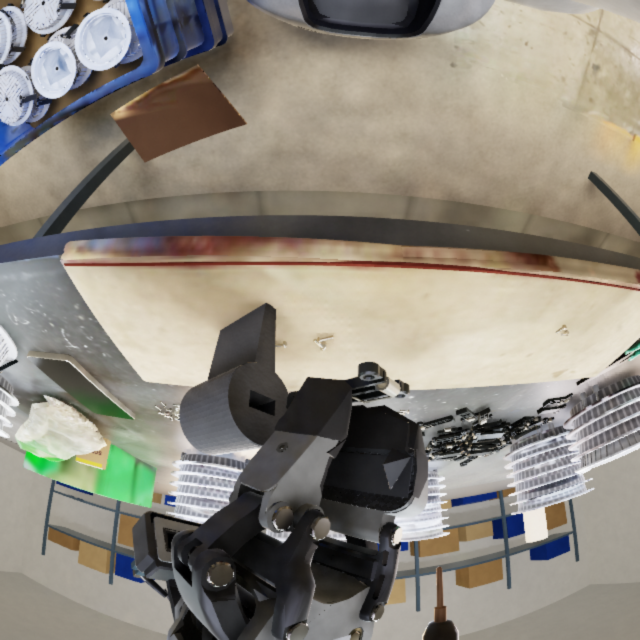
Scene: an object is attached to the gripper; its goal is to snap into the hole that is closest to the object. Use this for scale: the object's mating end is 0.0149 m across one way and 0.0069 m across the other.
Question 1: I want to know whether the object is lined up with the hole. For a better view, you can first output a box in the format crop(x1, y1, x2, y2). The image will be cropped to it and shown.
crop(230, 280, 440, 490)
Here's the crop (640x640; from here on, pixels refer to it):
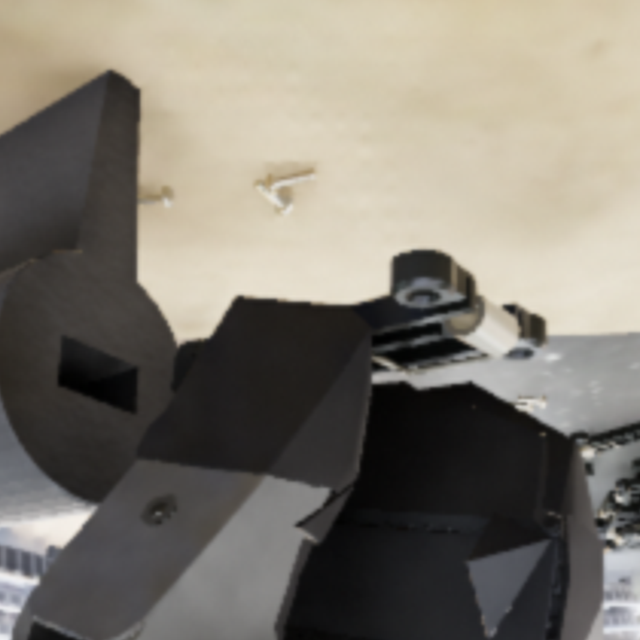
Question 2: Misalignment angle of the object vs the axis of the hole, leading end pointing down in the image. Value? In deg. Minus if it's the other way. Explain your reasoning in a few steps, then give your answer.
Leading end at (207, 381)
30 mm back along its center line: (376, 348)
If it were straight, that would be at (378, 327)
The difference has a component of 19.1 px down in the image
At about 7.64 px/mm, that's 19.1 / 7.64 = 2.5 mm
Its tail end leans asin(2.5 / 30) = 5° that way, so its leading end points up in the image
Answer: -5
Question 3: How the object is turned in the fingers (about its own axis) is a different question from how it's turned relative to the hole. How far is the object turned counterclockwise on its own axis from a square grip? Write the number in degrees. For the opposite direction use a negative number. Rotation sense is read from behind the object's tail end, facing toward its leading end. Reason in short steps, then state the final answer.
Across its leading end, its midline runs from (205, 403) to (209, 359)
Square in the fingers, that would run from (203, 402) to (211, 360)
So it's rolled about 7° counterclockwise
Answer: 7
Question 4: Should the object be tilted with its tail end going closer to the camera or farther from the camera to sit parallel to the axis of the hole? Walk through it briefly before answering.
If it were straight, the object would be seen about 51° from end-on
It's seen about 47° from end-on
Its tail end leans 51 - 47 = 4° closer to the camera, so its leading end points farther from the camera
Answer: farther
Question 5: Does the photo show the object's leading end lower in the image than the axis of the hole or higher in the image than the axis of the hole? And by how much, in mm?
lower, 5.6 mm
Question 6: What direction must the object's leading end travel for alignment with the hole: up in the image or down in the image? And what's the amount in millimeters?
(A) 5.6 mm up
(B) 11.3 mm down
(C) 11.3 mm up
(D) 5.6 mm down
A
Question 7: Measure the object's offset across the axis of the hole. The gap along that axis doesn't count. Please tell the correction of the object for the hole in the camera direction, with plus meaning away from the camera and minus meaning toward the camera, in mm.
-2.3 mm
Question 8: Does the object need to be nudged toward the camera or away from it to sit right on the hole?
Toward it
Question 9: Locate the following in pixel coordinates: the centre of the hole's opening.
(99, 375)
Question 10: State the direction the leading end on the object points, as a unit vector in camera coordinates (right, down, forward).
[-0.77, 0.30, 0.57]
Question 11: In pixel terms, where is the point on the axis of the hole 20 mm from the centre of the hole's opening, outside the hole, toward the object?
(192, 345)
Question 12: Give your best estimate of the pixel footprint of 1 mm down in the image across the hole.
6.3
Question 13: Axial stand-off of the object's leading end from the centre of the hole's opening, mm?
18.7 mm
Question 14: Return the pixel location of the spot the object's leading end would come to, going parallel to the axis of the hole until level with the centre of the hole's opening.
(120, 406)
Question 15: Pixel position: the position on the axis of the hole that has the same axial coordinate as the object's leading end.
(185, 347)
